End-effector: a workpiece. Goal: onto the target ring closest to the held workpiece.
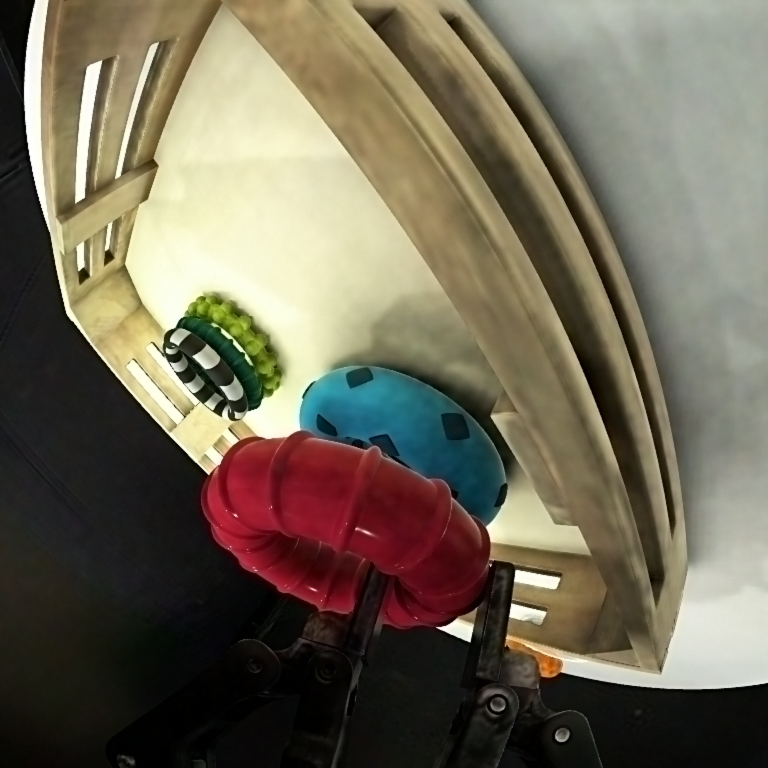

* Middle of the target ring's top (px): (379, 488)
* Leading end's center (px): (355, 513)
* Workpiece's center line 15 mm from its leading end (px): (340, 551)
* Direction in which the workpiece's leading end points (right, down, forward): [0.28, -0.63, 0.72]
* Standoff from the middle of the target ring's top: 21.5 mm
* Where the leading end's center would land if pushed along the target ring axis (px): (387, 466)
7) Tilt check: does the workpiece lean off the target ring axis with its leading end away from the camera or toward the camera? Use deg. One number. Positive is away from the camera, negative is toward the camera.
13
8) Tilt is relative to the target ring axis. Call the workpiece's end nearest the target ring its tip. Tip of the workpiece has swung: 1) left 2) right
1
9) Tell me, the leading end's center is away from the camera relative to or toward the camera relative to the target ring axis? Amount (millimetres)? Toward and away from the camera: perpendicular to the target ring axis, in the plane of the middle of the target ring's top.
Toward, 23.9 mm
